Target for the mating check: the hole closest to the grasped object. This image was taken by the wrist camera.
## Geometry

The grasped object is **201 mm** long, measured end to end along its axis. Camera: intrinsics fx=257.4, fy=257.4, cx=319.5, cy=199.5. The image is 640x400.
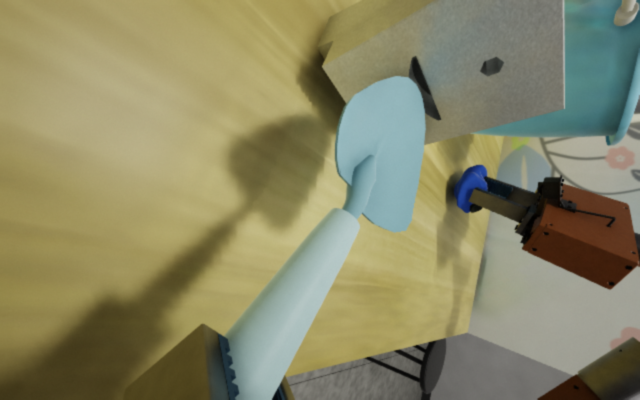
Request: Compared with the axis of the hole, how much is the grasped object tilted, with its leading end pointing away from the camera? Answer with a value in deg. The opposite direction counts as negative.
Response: 7
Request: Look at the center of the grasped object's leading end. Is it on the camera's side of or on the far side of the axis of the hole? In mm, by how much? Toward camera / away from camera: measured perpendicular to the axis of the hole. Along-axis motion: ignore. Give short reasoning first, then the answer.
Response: Leading end at x=420, y=95, hole at x=420, y=94
Gap along the axis ≈ 2.0 mm
Pushed straight in, it lands at x=420, y=93
Its miss has a component of 0.5 px towards the camera
Scale that way ≈ 1.43 px/mm
Offset = 0.5 / 1.43 = 0.3 mm
So: 0.3 mm to the camera's side
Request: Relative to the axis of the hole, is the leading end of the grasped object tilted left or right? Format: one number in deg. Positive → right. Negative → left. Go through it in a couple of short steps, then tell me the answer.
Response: Leading end at x=420, y=95
50 mm back along its center line: x=387, y=143
If it were straight, that would be at x=414, y=155
The difference has a component of 27.6 px left
At about 1.99 px/mm, that's 27.6 / 1.99 = 13.9 mm
Its tail end leans asin(13.9 / 50) = 16° that way, so its leading end points right
So: 16
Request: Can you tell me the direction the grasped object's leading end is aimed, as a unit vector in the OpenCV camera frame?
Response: [0.54, -0.69, 0.48]
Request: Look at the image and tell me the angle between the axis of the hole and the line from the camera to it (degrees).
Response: 35
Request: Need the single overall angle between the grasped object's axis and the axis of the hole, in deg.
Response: 18
